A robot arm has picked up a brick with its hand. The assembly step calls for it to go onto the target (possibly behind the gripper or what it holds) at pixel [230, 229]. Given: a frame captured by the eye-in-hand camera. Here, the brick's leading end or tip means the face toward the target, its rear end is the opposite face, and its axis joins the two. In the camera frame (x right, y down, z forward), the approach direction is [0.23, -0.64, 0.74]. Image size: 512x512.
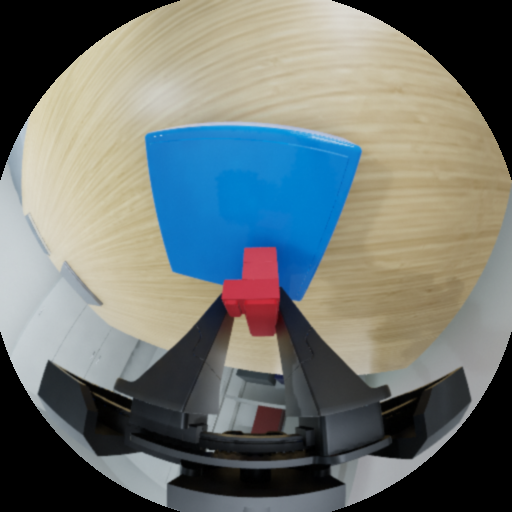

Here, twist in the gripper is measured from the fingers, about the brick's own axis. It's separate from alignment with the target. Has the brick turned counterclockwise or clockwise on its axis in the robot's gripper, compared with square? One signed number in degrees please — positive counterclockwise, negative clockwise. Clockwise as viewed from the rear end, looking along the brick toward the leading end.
+4
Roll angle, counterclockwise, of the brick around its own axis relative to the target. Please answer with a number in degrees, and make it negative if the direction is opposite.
+8
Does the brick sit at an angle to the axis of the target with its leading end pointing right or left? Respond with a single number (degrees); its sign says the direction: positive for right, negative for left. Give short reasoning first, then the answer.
Leading end at [261, 275]
30 mm back along its center line: [261, 322]
If it were straight, that would be at [249, 318]
The difference has a component of 14.3 px right
At about 1.96 px/mm, that's 14.3 / 1.96 = 7.3 mm
Its rear end leans asin(7.3 / 30) = 14° that way, so its leading end points left
Final answer: -14
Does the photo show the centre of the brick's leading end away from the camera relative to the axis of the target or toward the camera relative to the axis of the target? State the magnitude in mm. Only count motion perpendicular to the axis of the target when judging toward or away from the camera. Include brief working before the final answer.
Leading end at [261, 275], target at [230, 229]
Gap along the axis ≈ 6.4 mm
Pushed straight on, it lands at [263, 268]
Its miss has a component of 22.8 px away from the camera
Scale that way ≈ 1.28 px/mm
Offset = 22.8 / 1.28 = 17.8 mm
Final answer: away, 17.8 mm
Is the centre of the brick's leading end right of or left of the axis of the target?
right
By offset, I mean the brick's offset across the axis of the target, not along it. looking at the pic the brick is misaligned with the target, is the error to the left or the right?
to the right
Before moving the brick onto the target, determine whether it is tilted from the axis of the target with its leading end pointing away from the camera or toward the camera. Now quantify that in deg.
toward, 3°
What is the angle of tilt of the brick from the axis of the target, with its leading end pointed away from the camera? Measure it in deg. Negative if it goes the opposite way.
-3
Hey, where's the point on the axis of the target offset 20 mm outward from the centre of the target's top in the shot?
[217, 252]
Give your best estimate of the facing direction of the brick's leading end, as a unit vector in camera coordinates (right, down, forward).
[0.01, -0.74, 0.67]
